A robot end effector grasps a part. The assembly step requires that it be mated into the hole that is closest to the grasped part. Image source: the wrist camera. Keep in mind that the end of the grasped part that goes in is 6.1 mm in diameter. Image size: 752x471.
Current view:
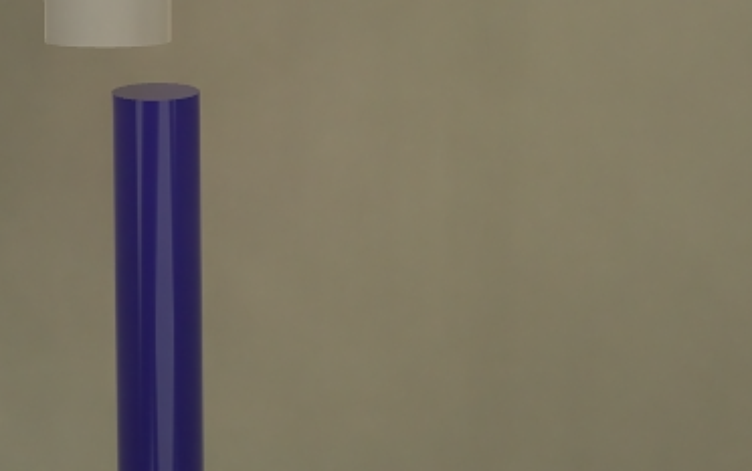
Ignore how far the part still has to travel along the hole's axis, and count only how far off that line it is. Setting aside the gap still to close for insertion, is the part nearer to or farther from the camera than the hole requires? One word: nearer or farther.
farther
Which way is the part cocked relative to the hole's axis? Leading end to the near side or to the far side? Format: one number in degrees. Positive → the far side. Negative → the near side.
-4.1
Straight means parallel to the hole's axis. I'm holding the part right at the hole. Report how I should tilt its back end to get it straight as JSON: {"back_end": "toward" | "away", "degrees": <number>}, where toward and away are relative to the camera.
{"back_end": "toward", "degrees": 4.1}
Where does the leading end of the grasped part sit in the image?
(155, 91)
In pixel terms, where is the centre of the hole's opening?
(107, 41)
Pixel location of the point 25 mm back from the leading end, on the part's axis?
(160, 432)
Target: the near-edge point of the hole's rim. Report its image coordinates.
(106, 46)
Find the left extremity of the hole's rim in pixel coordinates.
(55, 41)
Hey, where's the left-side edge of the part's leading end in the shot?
(111, 92)
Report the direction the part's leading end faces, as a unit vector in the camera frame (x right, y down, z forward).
[-0.01, -0.98, -0.21]
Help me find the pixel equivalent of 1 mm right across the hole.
15.4
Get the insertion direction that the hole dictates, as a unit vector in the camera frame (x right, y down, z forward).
[0.00, -0.99, -0.14]
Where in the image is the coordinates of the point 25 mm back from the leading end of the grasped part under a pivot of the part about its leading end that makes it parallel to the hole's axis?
(156, 443)
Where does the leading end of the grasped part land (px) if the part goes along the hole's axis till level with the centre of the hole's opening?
(155, 37)
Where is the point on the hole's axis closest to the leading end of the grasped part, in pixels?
(108, 97)
